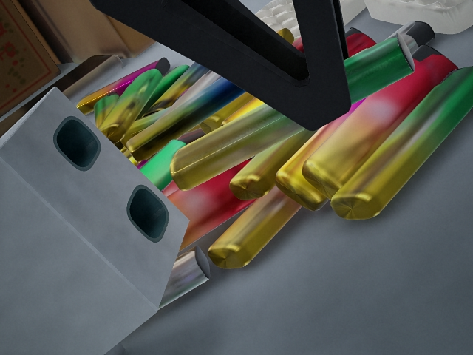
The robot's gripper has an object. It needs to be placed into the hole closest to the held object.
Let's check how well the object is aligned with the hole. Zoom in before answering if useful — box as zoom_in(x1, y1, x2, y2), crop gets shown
zoom_in(50, 10, 320, 280)
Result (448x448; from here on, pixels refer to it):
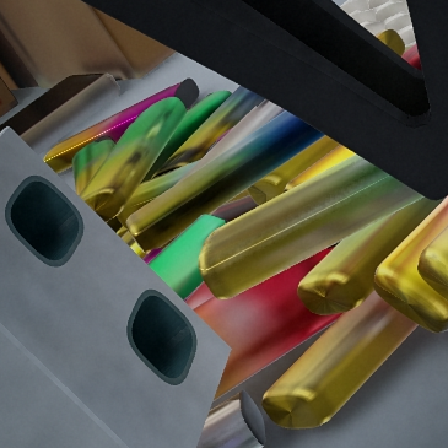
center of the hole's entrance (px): [162, 335]
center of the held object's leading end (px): [212, 268]
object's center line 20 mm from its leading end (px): [301, 221]
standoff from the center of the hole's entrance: 15 mm
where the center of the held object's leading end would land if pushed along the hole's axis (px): [159, 314]
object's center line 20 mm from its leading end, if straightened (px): [287, 204]
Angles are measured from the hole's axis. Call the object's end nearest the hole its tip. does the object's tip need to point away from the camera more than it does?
yes
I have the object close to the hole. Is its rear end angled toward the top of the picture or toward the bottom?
Bottom
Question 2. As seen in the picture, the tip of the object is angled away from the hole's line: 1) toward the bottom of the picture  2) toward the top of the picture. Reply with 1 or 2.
2
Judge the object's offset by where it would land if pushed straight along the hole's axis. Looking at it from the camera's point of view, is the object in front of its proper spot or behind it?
behind
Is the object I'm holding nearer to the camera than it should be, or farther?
It's farther than it should be.
